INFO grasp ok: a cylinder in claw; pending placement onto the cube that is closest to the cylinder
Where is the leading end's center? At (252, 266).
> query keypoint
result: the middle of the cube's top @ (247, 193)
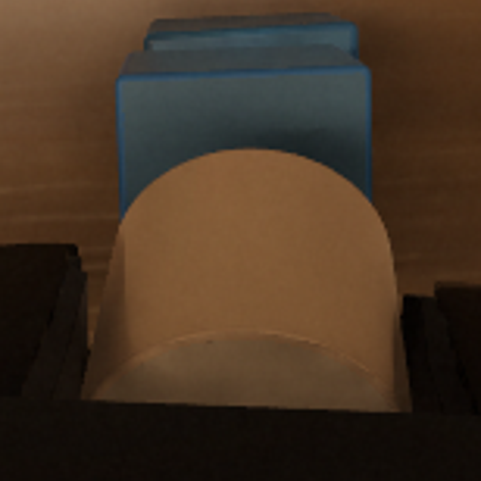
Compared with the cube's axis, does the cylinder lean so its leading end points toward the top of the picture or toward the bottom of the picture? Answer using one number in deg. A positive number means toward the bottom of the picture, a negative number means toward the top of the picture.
-20

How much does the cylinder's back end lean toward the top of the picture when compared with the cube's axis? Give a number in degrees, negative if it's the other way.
-20

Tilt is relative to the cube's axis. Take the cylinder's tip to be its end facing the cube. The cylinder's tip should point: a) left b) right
a

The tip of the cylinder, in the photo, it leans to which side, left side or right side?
right

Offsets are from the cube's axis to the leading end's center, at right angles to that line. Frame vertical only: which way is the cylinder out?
Toward the bottom
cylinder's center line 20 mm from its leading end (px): (248, 397)
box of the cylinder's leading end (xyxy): [113, 146, 391, 373]
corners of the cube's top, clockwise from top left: (110, 73), (373, 63), (376, 307), (123, 321)
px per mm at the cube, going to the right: 8.9
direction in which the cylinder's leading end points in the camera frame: [0.01, -0.48, 0.88]
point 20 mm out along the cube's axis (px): (260, 238)
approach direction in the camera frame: [-0.08, -0.15, 0.98]

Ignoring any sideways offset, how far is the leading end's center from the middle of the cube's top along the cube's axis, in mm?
Unclear when looking along the axis: about 0 to 11 mm. A side view would settle it.
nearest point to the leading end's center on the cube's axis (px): (252, 211)
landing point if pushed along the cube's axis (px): (247, 245)
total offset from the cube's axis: 6.0 mm
